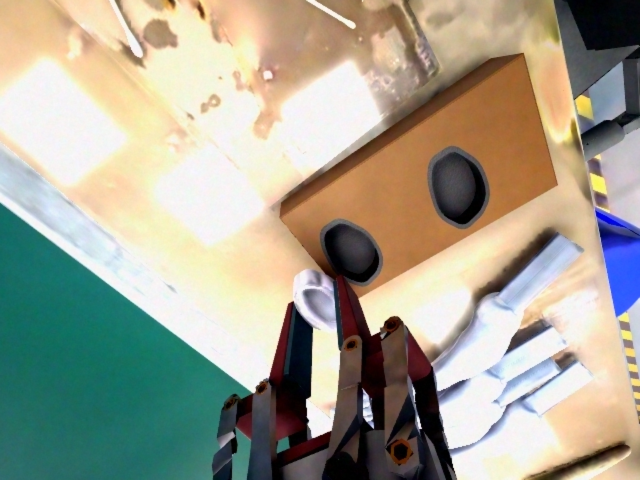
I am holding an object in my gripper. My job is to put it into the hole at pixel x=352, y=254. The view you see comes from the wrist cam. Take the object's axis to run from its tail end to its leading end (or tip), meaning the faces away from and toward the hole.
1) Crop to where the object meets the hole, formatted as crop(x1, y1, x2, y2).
crop(210, 160, 430, 380)
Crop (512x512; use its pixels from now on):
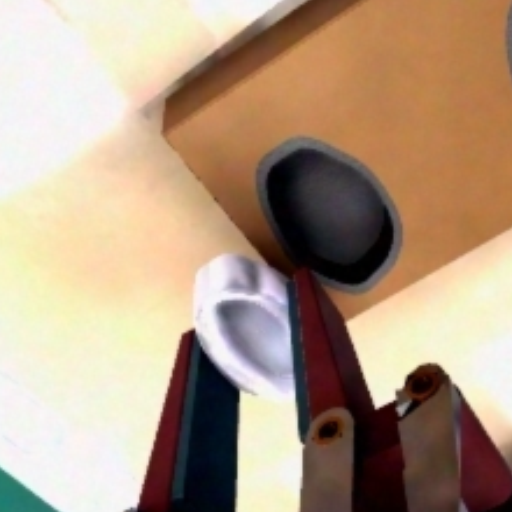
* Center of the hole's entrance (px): (332, 219)
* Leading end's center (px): (258, 312)
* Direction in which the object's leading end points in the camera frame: [-0.09, -0.50, 0.86]
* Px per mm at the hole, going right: 3.5
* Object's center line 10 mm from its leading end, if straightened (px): (261, 334)
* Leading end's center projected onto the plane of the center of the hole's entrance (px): (257, 299)

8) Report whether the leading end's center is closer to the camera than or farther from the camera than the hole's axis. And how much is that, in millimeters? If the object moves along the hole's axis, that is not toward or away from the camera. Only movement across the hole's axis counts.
21.6 mm farther

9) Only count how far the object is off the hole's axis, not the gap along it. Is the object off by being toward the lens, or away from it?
Away from the lens, 21.6 mm.

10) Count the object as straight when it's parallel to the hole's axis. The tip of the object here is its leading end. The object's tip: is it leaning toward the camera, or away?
toward

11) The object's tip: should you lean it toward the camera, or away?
away
